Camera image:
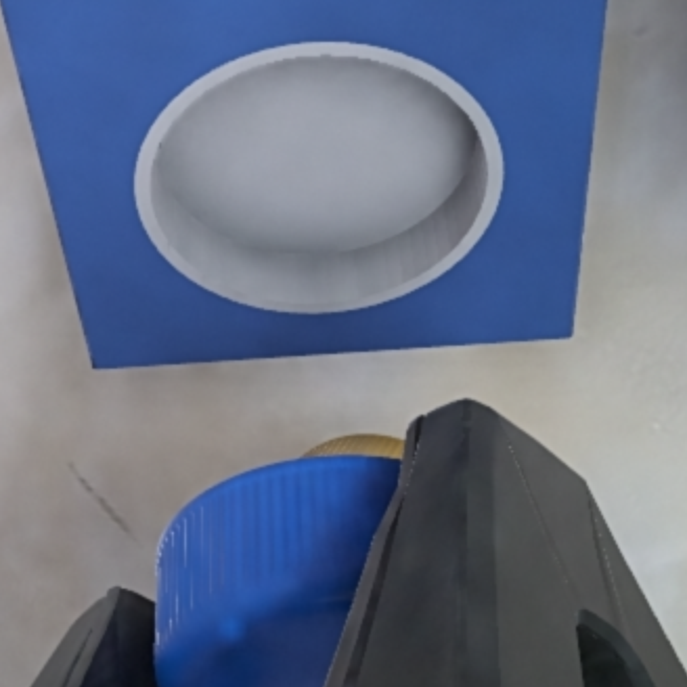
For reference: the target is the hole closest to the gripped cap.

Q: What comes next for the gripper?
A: Shift the gripped cap 11 mm to the near side. Then guide it straight in.
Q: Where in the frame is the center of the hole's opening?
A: (317, 189)
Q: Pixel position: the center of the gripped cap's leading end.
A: (343, 564)
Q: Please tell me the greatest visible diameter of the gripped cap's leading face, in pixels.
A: 376
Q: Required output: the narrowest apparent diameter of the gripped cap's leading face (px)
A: 203
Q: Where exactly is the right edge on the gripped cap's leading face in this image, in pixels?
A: (533, 558)
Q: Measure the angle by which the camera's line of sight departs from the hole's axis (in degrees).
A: 43
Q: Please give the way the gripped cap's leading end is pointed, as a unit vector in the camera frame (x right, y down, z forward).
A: [0.03, -0.70, 0.71]
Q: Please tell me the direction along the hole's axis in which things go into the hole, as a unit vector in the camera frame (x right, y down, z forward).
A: [0.01, -0.69, 0.72]
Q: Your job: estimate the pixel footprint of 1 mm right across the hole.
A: 11.1
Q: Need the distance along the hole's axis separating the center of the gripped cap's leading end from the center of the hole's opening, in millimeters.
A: 32
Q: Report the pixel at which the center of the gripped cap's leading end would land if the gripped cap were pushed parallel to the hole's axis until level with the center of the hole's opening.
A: (322, 275)
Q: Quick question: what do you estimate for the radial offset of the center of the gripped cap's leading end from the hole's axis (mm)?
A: 11
